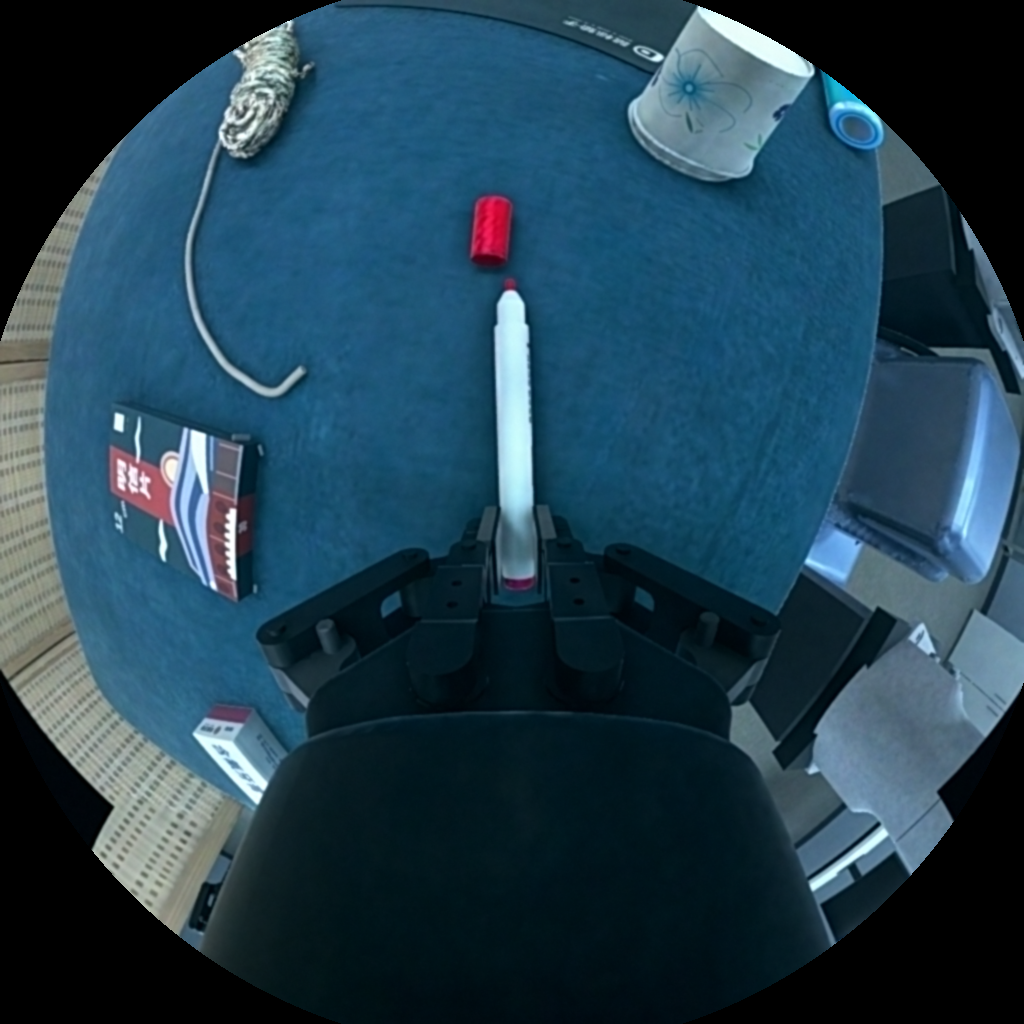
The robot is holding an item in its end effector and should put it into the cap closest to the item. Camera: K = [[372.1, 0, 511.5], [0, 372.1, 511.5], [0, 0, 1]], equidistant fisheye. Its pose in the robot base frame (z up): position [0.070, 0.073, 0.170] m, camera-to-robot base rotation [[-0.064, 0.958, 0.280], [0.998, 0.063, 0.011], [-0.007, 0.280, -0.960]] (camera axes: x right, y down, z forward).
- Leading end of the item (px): (509, 279)
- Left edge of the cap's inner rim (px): (473, 260)
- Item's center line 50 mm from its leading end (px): (513, 384)
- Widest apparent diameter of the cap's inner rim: 31 px
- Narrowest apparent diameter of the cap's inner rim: 11 px
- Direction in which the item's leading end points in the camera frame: [-0.03, -0.99, -0.13]
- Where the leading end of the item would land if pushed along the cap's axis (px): (511, 265)
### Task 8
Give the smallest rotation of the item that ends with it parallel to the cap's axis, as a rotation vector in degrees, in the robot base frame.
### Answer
[0, 9, -5]
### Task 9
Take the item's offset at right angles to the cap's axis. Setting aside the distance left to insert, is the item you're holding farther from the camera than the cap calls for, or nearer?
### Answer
Farther
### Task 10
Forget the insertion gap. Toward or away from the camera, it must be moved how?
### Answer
Toward the camera
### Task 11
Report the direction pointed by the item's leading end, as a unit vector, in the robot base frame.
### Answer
[-0.98, -0.09, -0.15]
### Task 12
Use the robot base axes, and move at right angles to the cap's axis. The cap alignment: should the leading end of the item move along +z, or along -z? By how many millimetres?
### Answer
+z, 4.9 mm
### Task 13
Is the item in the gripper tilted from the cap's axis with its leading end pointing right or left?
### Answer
Left
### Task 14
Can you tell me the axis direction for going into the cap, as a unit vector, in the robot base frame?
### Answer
[-1.00, 0.00, 0.00]
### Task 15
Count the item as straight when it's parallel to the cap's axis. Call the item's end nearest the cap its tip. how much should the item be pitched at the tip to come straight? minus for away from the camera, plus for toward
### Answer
+9.3°
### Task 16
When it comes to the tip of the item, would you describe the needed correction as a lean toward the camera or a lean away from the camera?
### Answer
Toward
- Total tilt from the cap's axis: 10.4°
